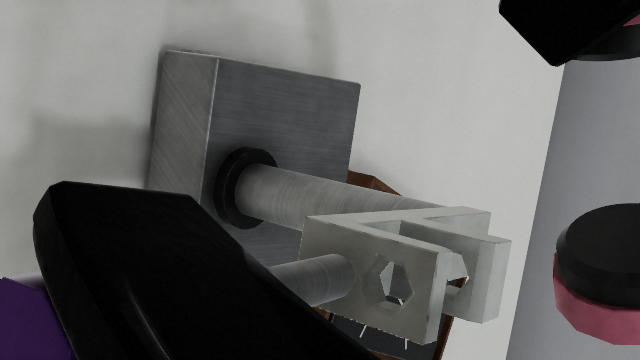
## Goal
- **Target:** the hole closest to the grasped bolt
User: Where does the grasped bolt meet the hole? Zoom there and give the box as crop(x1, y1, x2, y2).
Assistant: crop(240, 140, 460, 360)
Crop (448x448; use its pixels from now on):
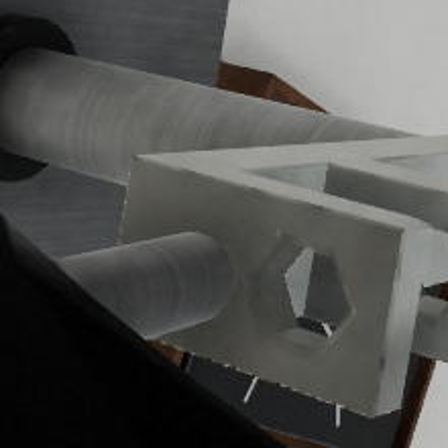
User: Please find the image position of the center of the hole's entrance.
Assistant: (296,295)
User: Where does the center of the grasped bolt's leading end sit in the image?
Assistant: (209,272)
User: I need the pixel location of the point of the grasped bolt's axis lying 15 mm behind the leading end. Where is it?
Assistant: (120,295)
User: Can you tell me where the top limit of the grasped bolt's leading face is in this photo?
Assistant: (201,236)
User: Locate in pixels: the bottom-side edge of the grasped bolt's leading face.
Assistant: (217,309)
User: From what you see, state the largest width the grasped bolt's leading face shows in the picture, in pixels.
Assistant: 76 px
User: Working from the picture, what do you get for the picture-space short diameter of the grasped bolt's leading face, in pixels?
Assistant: 65 px
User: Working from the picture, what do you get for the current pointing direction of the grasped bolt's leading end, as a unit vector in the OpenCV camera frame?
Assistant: [0.51, -0.02, 0.86]
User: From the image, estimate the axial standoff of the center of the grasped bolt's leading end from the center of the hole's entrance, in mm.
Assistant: 10.4 mm
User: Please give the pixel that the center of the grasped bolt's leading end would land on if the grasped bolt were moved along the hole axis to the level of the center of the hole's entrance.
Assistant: (271,261)
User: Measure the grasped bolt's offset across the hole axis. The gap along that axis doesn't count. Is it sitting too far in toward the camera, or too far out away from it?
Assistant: Too far out away from it
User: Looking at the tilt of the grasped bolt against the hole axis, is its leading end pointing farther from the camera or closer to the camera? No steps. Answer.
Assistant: farther
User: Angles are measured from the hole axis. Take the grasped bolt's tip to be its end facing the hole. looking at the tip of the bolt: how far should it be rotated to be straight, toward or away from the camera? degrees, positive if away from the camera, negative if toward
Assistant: -5.0°
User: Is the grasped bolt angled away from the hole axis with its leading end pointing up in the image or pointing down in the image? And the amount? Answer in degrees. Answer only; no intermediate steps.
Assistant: up, 2.3 degrees
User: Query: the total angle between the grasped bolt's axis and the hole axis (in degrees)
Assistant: 5.5 degrees
